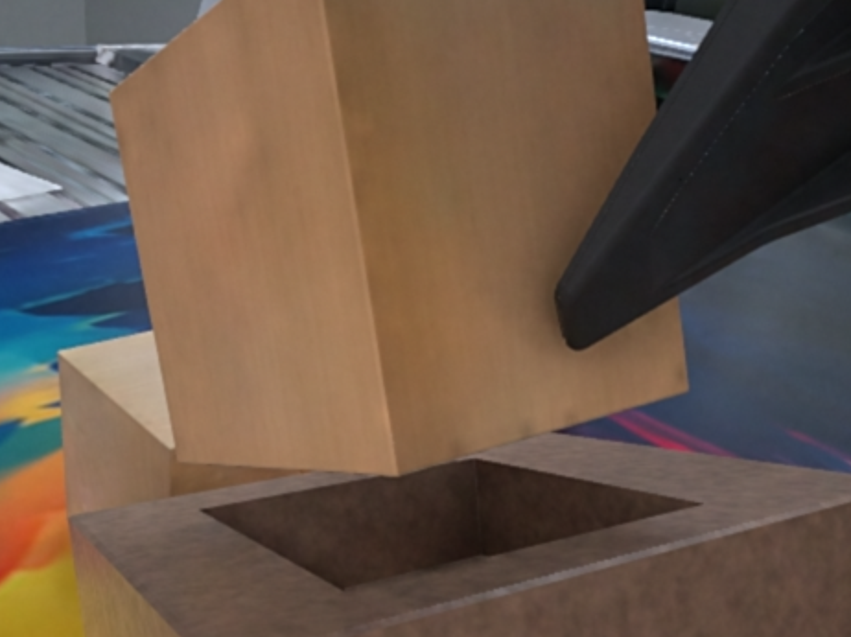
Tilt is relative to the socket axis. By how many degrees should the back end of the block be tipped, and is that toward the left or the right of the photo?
4°, toward the right.
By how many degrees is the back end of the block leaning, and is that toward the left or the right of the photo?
4°, toward the left.
